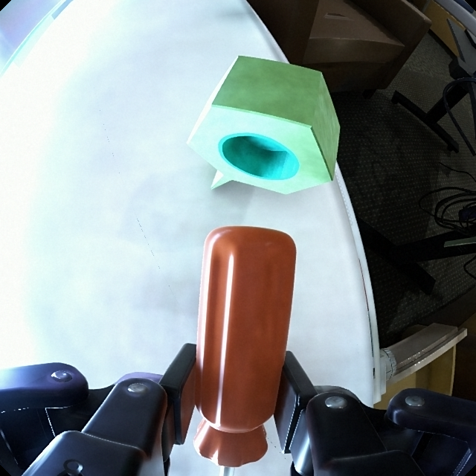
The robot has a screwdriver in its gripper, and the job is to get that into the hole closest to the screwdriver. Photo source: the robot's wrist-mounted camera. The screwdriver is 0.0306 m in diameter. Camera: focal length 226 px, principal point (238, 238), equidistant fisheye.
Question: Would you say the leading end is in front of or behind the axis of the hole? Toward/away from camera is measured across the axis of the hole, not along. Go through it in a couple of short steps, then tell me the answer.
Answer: Leading end at (251, 231), hole at (257, 159)
Gap along the axis ≈ 32.2 mm
Pushed straight in, it lands at (275, 152)
Its miss has a component of 11.9 px toward the viewer
Scale that way ≈ 1.28 px/mm
Offset = 11.9 / 1.28 = 9.3 mm
Final answer: In front

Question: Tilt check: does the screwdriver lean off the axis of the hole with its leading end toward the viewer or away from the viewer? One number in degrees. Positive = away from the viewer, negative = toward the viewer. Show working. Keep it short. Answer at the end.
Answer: If it were straight, the screwdriver would be seen about 78° from end-on
It's seen about 81° from end-on
Its rear end leans 81 - 78 = 3° away from the viewer, so its leading end points toward the viewer
Final answer: -3

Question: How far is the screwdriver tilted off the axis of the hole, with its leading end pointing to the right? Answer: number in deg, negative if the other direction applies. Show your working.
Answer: Leading end at (251, 231)
50 mm back along its center line: (238, 373)
If it were straight, that would be at (207, 370)
The difference has a component of 30.8 px to the right
At about 2.89 px/mm, that's 30.8 / 2.89 = 10.7 mm
Its rear end leans asin(10.7 / 50) = 12° that way, so its leading end points to the left
Final answer: -12

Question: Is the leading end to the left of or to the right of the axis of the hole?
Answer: Right

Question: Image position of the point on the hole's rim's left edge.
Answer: (221, 149)

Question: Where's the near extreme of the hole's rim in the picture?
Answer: (263, 138)

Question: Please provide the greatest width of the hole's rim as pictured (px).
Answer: 76 px

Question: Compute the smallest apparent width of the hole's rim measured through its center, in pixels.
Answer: 38 px

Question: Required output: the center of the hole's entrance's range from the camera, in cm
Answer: 9.6 cm

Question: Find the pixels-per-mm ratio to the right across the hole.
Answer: 2.4

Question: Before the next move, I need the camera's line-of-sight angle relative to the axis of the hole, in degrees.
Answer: 60 degrees
